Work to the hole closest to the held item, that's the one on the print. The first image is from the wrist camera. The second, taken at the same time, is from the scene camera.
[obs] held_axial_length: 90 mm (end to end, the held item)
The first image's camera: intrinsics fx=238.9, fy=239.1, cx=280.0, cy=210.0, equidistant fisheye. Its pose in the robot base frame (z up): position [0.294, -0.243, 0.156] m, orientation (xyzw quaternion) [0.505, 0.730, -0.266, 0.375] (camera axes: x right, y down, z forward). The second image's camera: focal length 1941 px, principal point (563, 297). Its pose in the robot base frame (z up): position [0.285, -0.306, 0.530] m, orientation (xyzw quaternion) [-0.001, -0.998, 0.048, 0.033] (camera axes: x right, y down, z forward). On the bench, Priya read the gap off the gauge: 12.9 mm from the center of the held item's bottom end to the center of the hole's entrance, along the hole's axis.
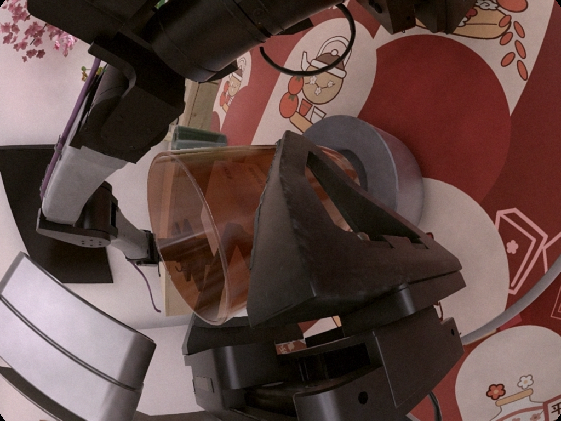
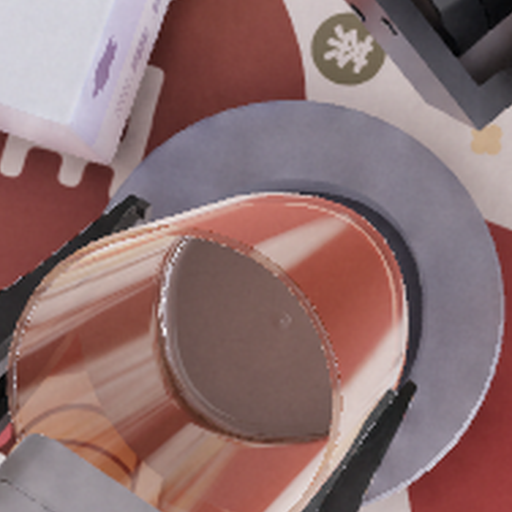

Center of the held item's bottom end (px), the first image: (315, 195)
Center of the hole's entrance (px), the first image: (325, 193)
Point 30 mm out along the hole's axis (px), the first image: (290, 190)
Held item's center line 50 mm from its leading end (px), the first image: (254, 216)
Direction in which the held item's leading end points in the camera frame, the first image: [0.68, -0.24, 0.70]
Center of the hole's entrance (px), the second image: (292, 307)
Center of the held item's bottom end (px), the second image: (283, 318)
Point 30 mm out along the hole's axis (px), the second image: (283, 296)
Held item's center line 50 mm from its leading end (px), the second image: (227, 357)
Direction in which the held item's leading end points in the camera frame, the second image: [0.10, -0.16, 0.98]
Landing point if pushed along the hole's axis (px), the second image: (287, 323)
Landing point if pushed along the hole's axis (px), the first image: (329, 196)
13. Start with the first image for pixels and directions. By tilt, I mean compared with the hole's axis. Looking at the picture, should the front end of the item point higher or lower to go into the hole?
lower
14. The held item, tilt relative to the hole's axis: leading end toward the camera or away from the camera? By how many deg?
Away, 12.0°
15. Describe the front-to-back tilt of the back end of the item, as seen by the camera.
Leaning toward the camera
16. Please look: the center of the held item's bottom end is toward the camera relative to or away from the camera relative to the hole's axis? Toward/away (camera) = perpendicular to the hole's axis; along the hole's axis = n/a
Toward
